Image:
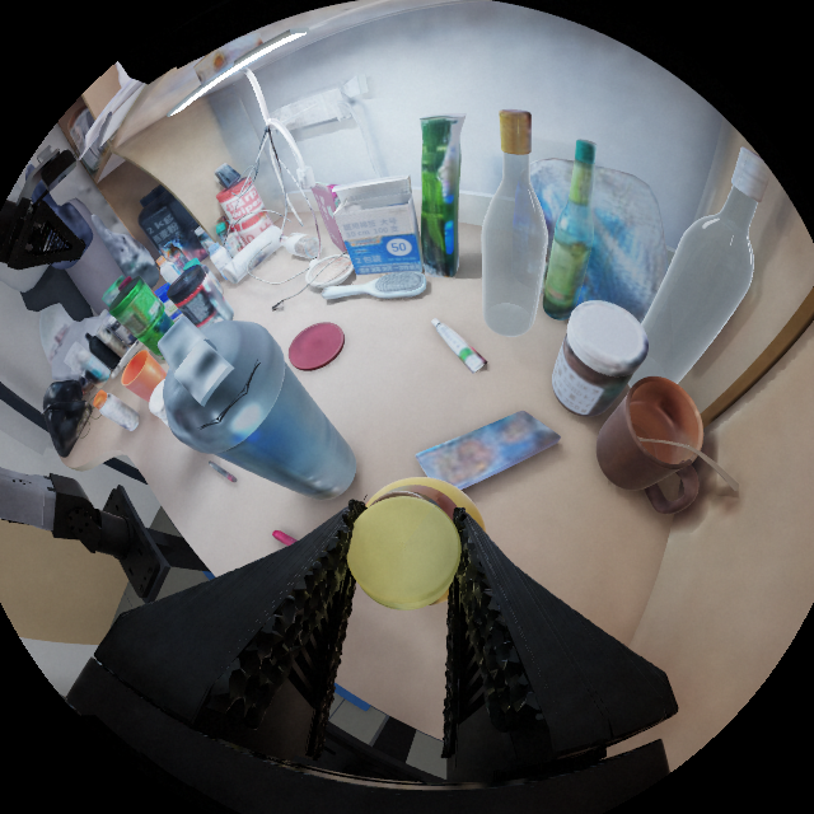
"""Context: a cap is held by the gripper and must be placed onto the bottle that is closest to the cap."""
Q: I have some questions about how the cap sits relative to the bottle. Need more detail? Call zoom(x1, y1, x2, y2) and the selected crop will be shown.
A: zoom(300, 400, 550, 650)
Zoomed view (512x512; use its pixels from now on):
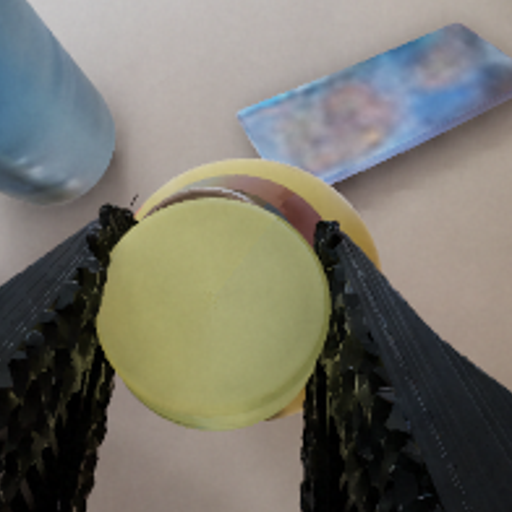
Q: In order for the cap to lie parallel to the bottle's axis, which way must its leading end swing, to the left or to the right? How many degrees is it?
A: right, 8°
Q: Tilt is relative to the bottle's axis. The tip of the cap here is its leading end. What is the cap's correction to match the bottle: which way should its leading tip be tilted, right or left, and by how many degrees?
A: Right, 8 degrees
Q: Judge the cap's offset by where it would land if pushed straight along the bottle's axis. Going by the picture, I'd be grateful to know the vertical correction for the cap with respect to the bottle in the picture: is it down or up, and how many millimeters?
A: Up, 11.5 mm
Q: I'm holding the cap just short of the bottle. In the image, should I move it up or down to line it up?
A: up
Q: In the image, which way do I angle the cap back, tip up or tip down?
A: Tip up
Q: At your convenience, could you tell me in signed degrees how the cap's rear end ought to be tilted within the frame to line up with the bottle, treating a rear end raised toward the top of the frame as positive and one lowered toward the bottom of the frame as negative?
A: -13°
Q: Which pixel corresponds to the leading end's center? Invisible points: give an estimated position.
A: [215, 331]
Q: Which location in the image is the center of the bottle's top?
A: [200, 262]
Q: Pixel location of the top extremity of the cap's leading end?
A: [216, 238]
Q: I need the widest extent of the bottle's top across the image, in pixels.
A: 152 px
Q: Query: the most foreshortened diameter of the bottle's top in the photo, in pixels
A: 146 px
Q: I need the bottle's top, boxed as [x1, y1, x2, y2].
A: [126, 188, 278, 337]
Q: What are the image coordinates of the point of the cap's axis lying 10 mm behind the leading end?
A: [213, 313]
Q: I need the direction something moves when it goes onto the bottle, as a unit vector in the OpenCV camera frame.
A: [0.16, 0.48, 0.86]
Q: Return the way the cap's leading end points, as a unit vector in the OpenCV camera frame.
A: [0.03, 0.67, 0.74]
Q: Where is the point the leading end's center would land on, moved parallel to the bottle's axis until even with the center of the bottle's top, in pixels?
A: [222, 331]
